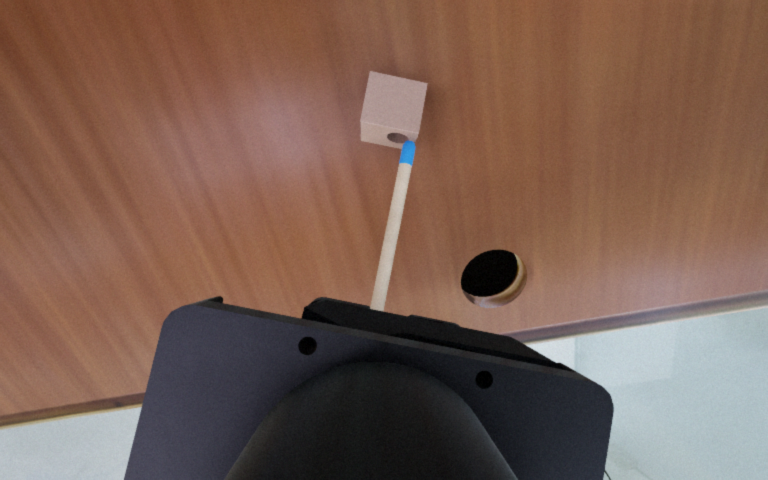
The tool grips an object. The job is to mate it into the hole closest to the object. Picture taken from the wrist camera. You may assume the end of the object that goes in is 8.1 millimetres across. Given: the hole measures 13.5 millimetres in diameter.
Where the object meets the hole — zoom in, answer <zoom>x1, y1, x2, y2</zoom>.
<zoom>350, 110, 450, 210</zoom>
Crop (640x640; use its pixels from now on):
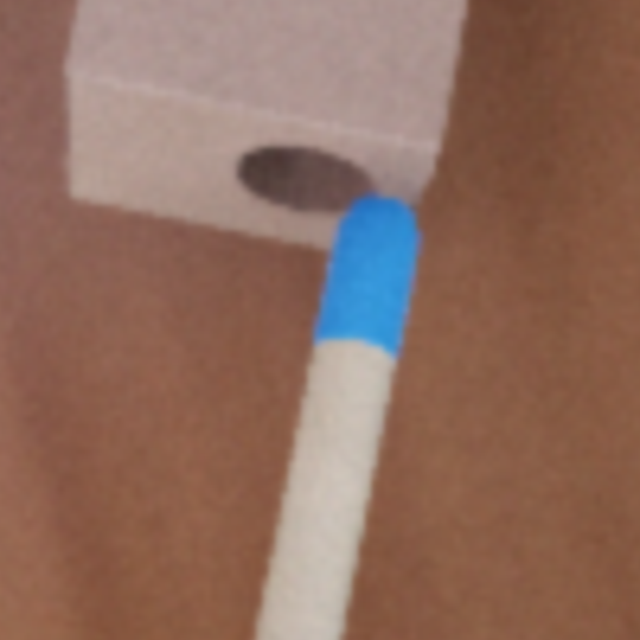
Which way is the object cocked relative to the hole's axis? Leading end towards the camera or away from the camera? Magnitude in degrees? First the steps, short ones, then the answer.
If it were straight, the object would be seen about 65° from end-on
It's seen about 64° from end-on
Its back end leans 65 - 64 = 1° towards the camera, so its leading end points away from the camera
Final answer: away, 1°
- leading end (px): x=383, y=211
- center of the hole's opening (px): x=305, y=180
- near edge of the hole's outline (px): x=310, y=147
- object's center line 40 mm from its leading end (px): x=302, y=617
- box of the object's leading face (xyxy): [346, 192, 419, 229]
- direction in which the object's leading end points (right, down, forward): [0.20, -0.97, 0.12]
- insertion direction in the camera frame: [0.18, -0.98, 0.10]
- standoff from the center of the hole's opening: 1.5 mm
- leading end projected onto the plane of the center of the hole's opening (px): x=385, y=196
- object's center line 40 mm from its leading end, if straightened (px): x=310, y=621
